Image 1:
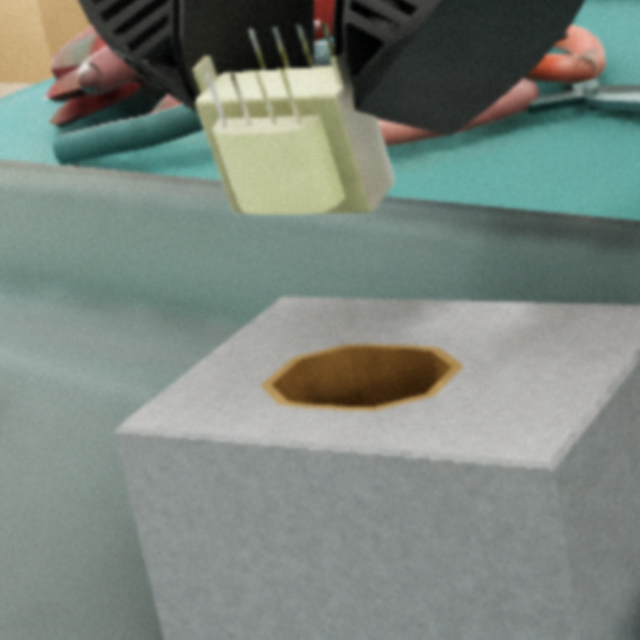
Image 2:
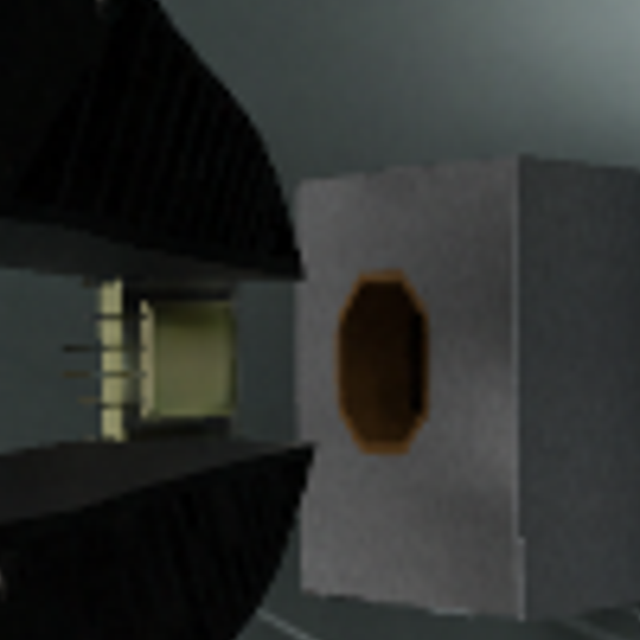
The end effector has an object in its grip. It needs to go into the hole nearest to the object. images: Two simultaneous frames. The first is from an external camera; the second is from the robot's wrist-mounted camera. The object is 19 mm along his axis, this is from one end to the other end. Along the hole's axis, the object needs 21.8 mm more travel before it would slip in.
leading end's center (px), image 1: (313, 199)
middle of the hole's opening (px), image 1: (360, 375)
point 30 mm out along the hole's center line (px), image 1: (311, 122)
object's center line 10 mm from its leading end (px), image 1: (288, 119)
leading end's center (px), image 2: (230, 359)
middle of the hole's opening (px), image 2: (381, 363)
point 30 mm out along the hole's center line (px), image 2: (179, 364)
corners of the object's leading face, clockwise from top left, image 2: (217, 281), (241, 279), (244, 439), (219, 437)
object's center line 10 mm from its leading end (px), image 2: (148, 360)
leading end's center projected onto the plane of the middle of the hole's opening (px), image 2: (373, 358)
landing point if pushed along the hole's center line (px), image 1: (349, 381)
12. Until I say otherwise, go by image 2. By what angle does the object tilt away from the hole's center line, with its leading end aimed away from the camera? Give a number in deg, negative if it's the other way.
-12
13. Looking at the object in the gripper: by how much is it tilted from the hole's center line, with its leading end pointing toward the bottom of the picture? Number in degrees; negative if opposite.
0
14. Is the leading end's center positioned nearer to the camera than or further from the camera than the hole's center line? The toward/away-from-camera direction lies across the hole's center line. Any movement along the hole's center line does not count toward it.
further
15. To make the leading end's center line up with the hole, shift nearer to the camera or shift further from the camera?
nearer
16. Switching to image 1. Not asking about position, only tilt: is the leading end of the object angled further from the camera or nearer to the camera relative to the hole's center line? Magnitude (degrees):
11 deg further
